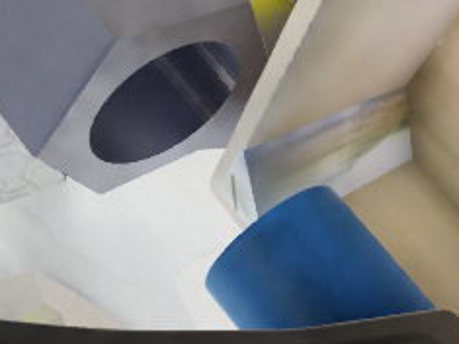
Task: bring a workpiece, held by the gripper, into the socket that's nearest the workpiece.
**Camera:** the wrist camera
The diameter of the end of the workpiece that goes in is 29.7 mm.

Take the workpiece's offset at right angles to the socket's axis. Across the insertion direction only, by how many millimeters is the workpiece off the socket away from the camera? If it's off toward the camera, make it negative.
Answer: -1.7 mm
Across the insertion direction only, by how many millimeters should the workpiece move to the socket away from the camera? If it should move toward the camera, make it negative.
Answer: +1.7 mm
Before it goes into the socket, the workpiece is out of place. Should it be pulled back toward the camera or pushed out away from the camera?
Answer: Pushed out
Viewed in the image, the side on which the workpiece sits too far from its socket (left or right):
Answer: Left
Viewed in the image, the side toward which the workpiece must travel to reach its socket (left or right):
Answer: Right
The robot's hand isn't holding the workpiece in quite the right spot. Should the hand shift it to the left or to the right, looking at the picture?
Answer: It should shift it to the right.
